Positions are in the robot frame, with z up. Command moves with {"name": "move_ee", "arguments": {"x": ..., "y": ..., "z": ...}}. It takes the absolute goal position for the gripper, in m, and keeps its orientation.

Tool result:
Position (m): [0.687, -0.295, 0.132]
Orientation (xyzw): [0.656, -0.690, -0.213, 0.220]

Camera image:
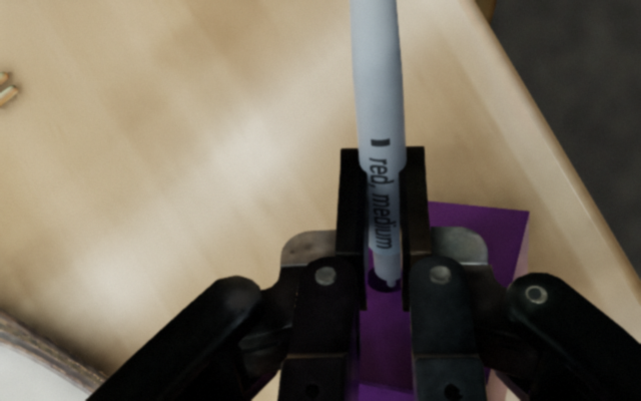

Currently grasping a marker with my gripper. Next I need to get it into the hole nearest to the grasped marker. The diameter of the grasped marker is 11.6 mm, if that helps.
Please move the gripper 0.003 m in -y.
{"name": "move_ee", "arguments": {"x": 0.687, "y": -0.298, "z": 0.132}}
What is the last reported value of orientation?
[0.656, -0.690, -0.213, 0.220]
